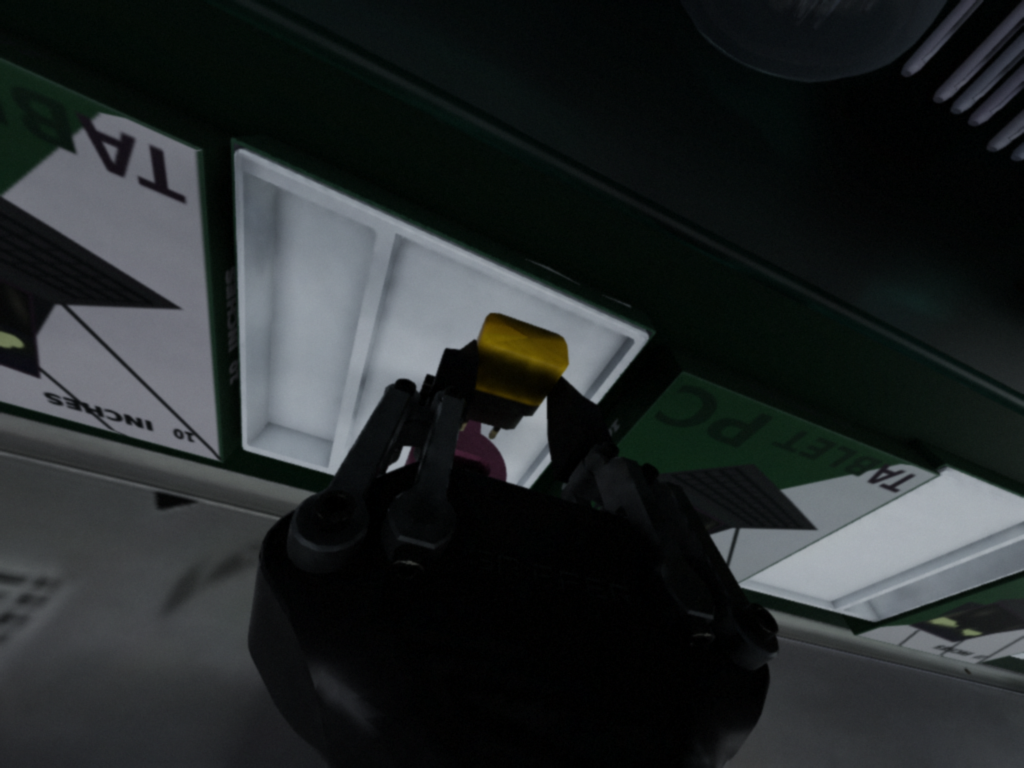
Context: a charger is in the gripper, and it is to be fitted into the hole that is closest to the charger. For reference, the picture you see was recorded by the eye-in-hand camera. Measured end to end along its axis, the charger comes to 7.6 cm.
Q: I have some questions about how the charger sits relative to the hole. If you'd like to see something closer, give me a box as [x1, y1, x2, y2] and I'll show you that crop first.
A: [350, 270, 590, 510]
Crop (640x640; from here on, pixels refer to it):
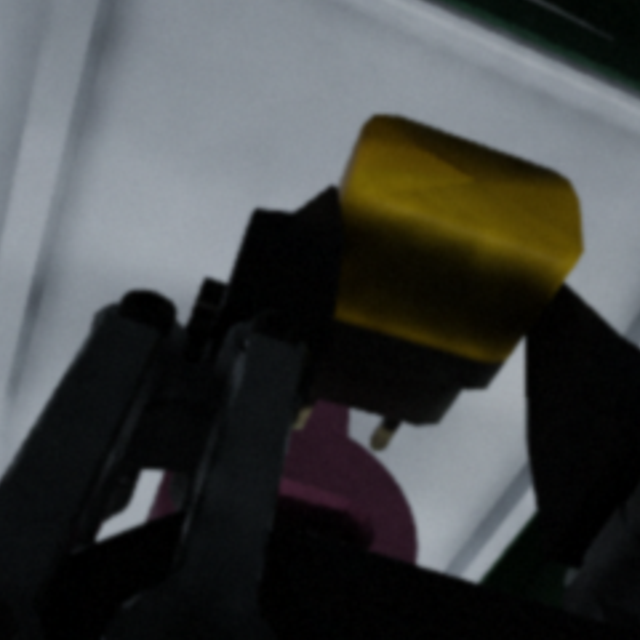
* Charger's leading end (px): (334, 436)
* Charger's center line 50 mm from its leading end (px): (419, 285)
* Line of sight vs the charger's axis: 36.5°
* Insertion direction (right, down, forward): [-0.39, 0.72, 0.57]
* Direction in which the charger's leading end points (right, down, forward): [-0.36, 0.62, 0.69]
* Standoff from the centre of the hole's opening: 30.5 mm
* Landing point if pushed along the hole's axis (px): (289, 521)

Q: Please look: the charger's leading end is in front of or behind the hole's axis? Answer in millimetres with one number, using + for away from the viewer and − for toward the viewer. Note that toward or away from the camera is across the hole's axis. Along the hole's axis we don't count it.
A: -2.9

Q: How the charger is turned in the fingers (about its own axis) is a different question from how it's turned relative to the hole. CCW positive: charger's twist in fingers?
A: +3.1°

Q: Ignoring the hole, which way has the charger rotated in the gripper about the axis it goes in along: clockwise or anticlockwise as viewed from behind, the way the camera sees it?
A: anticlockwise

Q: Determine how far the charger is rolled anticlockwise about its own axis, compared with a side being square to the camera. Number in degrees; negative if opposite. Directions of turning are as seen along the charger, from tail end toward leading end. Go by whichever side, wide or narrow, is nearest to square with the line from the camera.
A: 17.2

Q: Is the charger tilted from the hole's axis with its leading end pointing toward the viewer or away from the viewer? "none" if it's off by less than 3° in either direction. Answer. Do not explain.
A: Away

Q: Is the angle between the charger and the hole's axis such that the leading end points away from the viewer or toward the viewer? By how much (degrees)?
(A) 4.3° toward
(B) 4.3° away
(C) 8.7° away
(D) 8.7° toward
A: C
